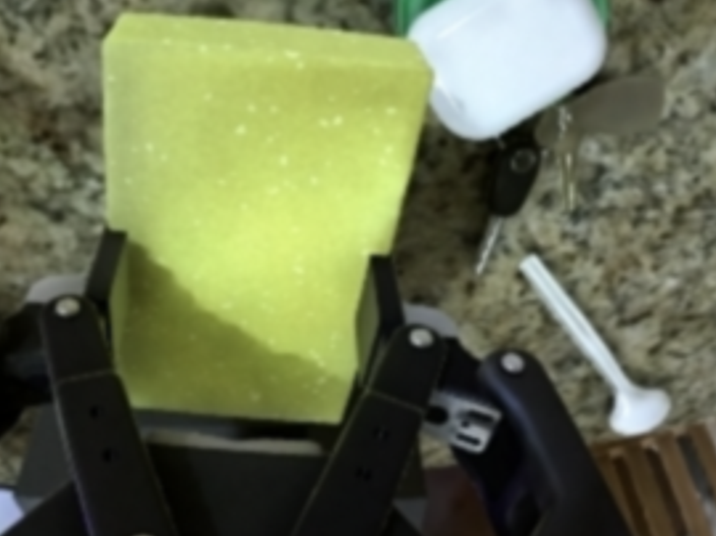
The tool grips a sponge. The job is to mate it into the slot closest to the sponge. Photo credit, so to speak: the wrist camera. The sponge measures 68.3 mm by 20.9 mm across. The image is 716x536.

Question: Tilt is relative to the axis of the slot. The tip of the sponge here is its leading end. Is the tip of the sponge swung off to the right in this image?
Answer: No.
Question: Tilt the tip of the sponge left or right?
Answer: Right
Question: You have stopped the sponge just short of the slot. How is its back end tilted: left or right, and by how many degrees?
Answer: Right, 9.1°
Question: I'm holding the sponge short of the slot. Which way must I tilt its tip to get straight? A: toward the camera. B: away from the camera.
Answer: A
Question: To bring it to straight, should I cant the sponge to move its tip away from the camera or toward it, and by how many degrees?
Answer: Tip toward the camera, 3.1°
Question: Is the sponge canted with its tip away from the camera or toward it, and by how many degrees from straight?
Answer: Tip away from the camera, 3.1°
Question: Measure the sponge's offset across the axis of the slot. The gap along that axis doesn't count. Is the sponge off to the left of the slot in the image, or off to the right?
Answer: It's off to the right.
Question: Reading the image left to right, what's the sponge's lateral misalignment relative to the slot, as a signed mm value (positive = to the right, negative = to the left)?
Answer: +12 mm
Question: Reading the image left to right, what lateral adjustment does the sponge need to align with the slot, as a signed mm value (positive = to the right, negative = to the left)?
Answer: -12 mm
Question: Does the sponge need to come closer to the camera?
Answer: No.
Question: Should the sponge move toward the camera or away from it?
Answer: away
